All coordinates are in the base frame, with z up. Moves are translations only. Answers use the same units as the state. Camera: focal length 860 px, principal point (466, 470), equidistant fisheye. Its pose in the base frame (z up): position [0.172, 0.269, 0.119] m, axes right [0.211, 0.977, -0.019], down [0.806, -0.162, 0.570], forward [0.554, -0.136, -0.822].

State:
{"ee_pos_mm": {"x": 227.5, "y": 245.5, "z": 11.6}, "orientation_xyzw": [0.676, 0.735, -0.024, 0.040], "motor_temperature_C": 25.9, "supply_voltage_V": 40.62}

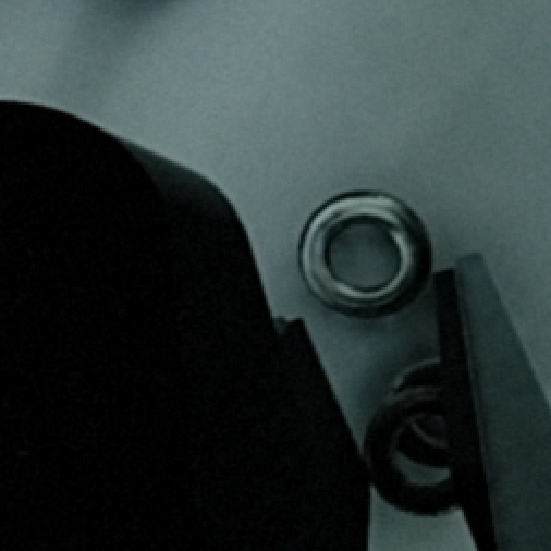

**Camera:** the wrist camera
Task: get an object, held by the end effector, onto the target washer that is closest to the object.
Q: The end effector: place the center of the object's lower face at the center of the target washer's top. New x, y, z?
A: {"x": 227.6, "y": 247.2, "z": 2.4}

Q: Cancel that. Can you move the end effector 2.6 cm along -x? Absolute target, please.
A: {"x": 201.5, "y": 245.5, "z": 11.6}
